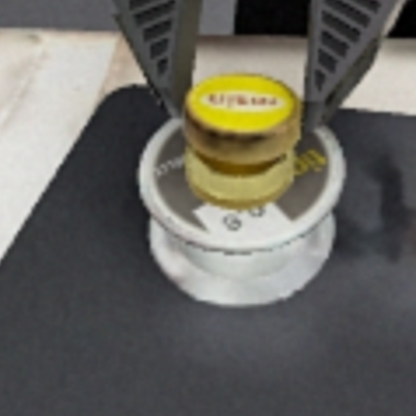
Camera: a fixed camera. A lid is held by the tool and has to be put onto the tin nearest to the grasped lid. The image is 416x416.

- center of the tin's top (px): (239, 141)
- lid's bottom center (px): (241, 127)
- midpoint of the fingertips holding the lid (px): (240, 111)
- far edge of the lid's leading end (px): (241, 95)
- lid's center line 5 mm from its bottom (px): (242, 110)
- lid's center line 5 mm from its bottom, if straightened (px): (242, 113)
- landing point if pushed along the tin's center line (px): (241, 142)
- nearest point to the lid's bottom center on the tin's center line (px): (239, 125)
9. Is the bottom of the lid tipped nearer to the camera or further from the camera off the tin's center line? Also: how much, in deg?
nearer, 10 deg
